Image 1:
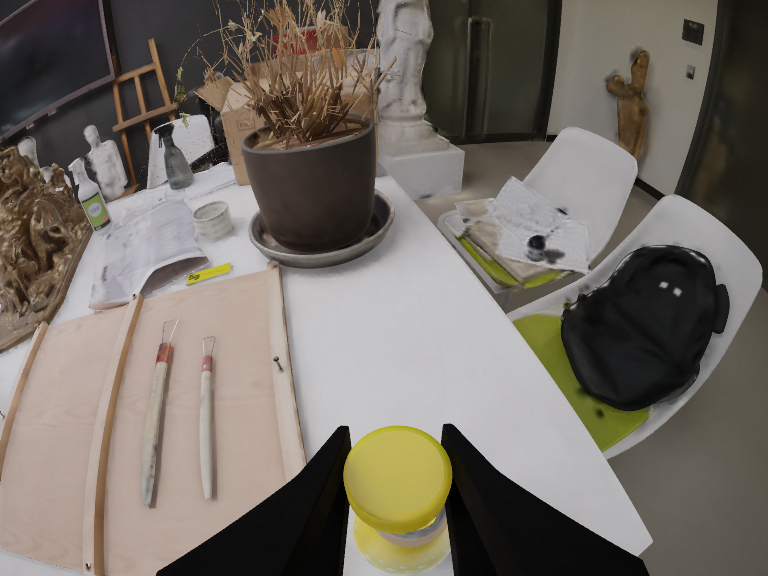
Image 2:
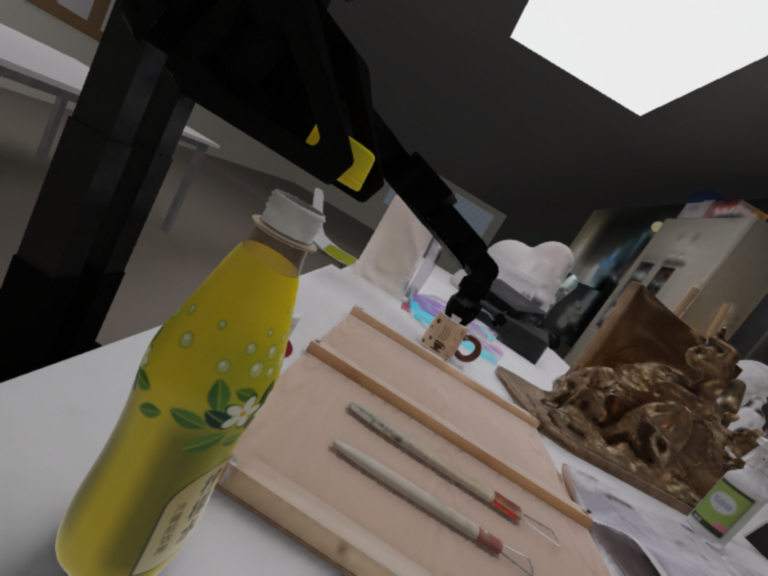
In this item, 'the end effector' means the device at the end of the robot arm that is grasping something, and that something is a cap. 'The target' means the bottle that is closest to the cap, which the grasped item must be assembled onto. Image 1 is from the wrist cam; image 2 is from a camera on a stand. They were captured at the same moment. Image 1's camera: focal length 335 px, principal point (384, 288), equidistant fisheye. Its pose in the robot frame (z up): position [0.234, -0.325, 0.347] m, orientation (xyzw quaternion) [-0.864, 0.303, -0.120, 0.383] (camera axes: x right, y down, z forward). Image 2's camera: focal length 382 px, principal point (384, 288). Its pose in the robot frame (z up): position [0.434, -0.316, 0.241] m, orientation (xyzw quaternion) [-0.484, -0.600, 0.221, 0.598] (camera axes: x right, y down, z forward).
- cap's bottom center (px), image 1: (397, 487)
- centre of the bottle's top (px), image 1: (412, 502)
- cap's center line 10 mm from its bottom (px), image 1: (397, 478)
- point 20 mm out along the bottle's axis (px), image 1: (415, 491)
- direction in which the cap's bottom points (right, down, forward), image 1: [0.02, 0.75, 0.66]
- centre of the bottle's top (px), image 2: (301, 203)
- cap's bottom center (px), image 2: (328, 174)
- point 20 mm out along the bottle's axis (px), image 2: (321, 163)
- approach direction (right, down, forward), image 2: [-0.50, 0.84, 0.19]
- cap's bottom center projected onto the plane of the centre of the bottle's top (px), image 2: (311, 207)
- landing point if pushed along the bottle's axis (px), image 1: (396, 497)
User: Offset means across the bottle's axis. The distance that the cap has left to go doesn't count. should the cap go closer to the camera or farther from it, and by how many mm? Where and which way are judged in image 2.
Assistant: closer to the camera, 3 mm
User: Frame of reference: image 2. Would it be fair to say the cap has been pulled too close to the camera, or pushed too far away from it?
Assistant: pushed
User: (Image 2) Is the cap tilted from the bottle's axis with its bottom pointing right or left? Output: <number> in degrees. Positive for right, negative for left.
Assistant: -1.0
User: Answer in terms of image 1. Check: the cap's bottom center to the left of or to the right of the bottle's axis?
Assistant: left
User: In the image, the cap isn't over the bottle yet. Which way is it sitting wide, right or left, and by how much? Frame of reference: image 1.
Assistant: Left, 5 mm
